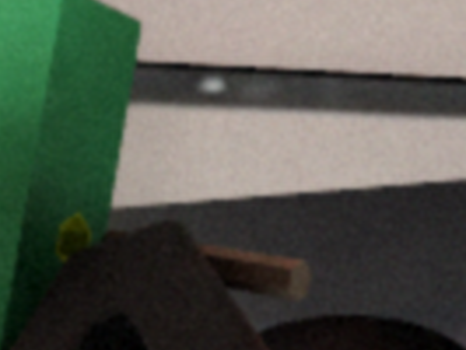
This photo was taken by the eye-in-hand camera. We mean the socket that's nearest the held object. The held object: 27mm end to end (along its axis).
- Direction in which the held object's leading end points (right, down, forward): [-0.73, -0.10, 0.68]
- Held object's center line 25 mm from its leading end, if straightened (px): (300, 276)
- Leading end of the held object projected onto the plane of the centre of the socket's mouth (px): (92, 245)
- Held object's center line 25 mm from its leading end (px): (285, 278)
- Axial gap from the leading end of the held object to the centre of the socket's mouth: 2.4 mm
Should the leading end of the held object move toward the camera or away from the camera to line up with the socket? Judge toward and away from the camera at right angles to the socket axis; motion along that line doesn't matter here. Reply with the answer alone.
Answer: Toward
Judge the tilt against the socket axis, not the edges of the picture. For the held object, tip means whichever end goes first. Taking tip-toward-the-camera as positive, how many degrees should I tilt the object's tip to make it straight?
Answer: 7.4 degrees
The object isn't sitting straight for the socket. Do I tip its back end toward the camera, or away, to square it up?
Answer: Away
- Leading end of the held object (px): (108, 247)
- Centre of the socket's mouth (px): (74, 240)
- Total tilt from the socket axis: 7.5°
